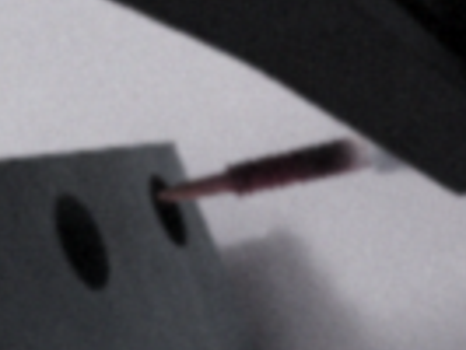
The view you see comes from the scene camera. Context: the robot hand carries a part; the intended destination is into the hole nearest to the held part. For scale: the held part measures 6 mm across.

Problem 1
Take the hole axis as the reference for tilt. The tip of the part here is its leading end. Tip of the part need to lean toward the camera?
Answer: No

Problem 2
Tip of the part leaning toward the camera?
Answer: Yes

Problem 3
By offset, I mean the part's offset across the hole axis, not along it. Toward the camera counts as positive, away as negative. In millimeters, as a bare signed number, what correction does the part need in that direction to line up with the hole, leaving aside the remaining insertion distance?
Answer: 6.1

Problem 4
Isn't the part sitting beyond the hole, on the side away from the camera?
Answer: Yes

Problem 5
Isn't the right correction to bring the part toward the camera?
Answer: Yes

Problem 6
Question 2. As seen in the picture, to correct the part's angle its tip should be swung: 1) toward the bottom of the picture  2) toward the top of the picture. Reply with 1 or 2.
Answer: 1

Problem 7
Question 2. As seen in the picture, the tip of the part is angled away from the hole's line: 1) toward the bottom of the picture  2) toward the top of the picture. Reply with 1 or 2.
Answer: 2

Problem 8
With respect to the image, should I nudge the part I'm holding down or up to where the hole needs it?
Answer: down

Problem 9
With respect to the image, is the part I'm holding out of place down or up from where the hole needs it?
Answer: up
